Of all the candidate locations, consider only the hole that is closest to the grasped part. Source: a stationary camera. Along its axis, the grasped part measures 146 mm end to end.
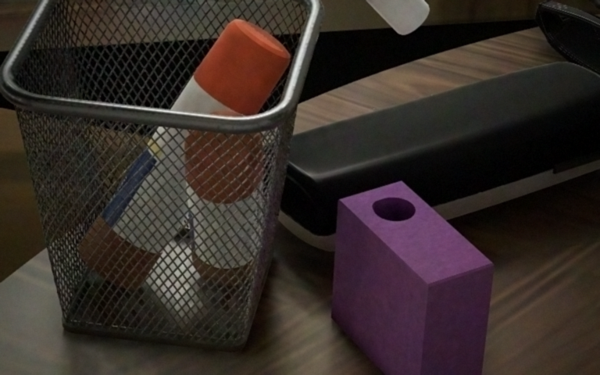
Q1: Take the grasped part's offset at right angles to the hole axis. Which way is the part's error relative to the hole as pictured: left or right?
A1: Right
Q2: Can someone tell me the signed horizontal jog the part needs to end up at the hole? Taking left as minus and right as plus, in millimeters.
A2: -2.0 mm
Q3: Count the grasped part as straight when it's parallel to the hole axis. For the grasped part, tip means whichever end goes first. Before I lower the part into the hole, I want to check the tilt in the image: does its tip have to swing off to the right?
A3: No
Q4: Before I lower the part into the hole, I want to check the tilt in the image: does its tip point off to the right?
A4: Yes
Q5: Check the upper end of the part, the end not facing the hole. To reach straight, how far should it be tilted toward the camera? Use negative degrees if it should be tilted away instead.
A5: -6°
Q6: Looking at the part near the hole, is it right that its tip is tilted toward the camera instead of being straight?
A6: No
